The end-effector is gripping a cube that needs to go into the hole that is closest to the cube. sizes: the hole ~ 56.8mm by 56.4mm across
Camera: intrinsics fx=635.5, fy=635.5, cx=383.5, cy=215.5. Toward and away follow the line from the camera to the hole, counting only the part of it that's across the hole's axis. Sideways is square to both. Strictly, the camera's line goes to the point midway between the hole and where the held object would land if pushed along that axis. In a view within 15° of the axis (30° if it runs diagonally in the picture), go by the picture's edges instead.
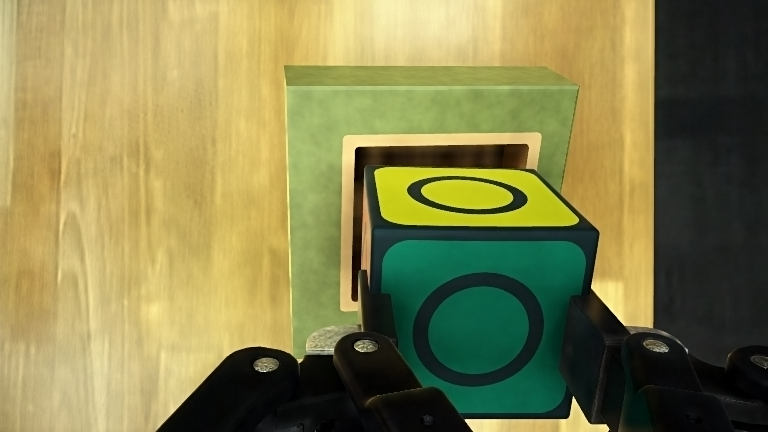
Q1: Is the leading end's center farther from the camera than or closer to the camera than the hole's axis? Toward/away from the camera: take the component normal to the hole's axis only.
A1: farther

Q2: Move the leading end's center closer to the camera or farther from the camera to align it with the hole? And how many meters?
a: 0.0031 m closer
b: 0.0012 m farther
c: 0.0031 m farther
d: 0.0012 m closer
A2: a

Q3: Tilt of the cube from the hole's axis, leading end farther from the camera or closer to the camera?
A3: farther

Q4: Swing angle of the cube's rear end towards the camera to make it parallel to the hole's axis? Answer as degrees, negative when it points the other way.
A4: -8

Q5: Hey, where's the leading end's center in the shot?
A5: (444, 245)

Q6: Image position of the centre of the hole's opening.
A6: (437, 225)

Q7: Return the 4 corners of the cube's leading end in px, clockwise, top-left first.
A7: (363, 164), (536, 167), (518, 319), (359, 318)

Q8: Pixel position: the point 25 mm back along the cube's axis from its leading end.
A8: (457, 278)

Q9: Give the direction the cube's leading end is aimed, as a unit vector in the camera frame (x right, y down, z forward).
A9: [-0.06, -0.34, 0.94]

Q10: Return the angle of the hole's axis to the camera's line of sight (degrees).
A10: 30

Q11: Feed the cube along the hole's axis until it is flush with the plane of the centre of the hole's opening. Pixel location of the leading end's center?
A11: (438, 234)

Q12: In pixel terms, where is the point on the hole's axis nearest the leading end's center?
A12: (443, 237)
